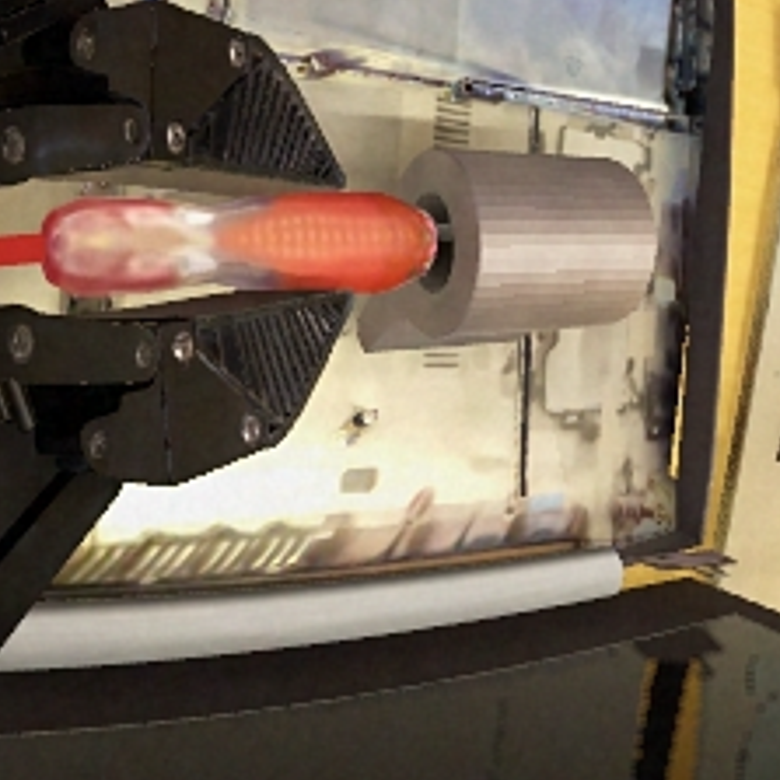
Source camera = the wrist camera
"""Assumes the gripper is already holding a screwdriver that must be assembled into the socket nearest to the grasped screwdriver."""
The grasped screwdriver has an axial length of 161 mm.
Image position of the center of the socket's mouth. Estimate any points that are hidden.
(430, 243)

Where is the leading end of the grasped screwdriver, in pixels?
(426, 240)

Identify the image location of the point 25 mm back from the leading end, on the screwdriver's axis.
(329, 242)

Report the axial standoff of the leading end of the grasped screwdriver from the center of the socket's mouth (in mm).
6 mm

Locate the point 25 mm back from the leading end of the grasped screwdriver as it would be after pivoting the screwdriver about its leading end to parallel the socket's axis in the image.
(329, 241)

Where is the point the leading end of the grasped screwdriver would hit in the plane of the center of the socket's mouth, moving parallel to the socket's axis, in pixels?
(446, 240)

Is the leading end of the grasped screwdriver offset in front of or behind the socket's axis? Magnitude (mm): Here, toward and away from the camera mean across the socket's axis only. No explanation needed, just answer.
In front, 8 mm
